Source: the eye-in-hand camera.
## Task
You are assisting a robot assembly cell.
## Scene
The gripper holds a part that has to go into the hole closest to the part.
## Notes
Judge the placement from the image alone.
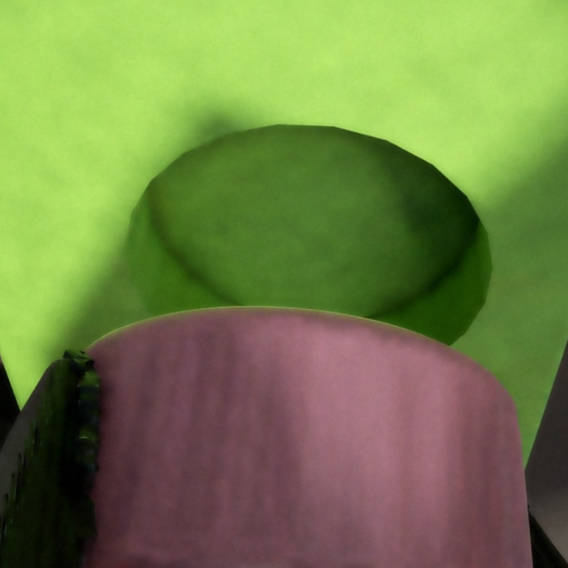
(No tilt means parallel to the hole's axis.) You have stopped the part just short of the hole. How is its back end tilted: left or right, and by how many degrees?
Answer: Right, 2°

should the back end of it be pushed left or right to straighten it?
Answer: left

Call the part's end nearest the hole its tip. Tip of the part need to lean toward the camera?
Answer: No

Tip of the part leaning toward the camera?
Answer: Yes

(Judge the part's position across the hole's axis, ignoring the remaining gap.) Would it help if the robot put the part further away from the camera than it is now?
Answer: Yes

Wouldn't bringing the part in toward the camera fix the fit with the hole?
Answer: No
